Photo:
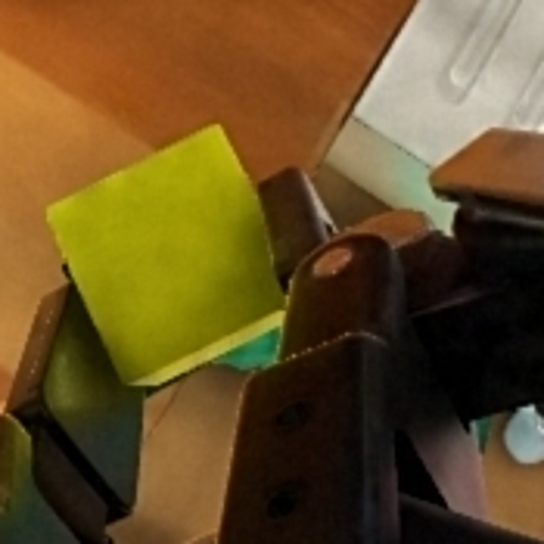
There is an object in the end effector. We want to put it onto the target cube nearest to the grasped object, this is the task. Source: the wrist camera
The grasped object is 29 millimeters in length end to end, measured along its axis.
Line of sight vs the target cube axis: 6°
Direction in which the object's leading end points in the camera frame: [0.08, 0.29, 0.95]
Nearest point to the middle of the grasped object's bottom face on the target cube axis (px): (167, 300)
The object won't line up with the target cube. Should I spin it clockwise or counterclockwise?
Spin it 4° counterclockwise.
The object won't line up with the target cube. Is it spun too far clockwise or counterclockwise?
It's spun 4° too far clockwise.
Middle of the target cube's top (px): (168, 296)
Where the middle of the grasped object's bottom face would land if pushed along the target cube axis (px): (193, 273)
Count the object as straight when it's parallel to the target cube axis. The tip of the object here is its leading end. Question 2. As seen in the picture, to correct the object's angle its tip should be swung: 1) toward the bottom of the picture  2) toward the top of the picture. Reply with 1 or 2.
2
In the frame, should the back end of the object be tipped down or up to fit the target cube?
down
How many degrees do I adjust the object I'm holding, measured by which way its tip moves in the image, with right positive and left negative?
-7°
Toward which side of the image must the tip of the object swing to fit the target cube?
Left
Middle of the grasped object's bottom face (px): (194, 276)
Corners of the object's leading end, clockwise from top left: (86, 240), (232, 168), (306, 311), (155, 386)
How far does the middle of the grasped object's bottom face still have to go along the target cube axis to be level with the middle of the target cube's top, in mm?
Hard to tell from nearly end-on: roughly 0 to 16 mm. A side view would help.
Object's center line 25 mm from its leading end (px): (175, 256)
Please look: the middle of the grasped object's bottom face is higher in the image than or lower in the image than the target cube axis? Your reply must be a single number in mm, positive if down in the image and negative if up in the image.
-4.2
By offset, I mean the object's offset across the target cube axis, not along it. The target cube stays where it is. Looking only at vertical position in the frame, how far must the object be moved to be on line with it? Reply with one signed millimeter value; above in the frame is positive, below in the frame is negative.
-4.2 mm
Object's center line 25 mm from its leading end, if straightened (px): (196, 290)
